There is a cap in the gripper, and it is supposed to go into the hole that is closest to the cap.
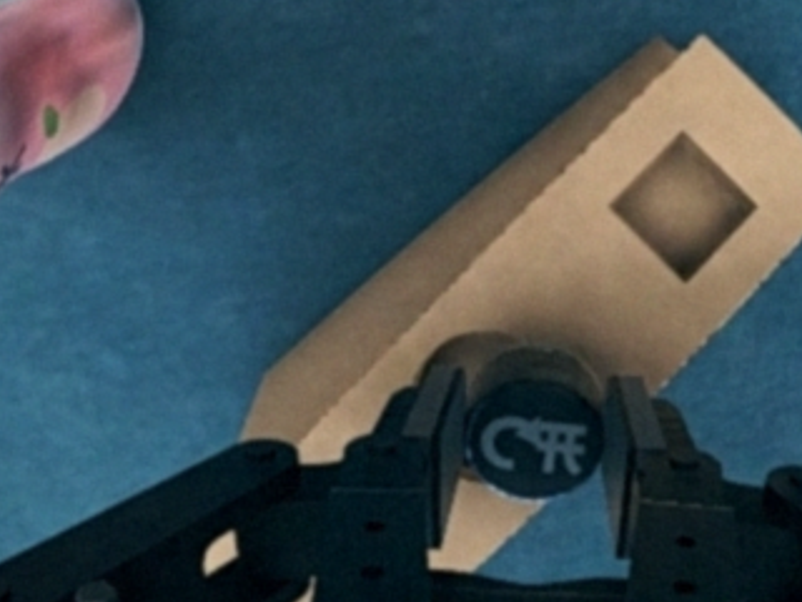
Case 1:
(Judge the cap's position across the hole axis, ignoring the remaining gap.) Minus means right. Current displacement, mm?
-11.4 mm
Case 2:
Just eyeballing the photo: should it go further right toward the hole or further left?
It should go further left.
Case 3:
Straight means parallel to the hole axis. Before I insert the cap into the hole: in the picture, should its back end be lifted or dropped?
Lifted
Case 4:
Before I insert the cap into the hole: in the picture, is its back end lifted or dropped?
Dropped
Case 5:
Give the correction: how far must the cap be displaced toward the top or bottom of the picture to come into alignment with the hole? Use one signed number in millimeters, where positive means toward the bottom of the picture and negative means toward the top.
+1.8 mm
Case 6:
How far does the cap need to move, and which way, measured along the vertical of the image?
1.8 mm toward the bottom
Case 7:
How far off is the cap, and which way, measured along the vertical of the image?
1.8 mm toward the top
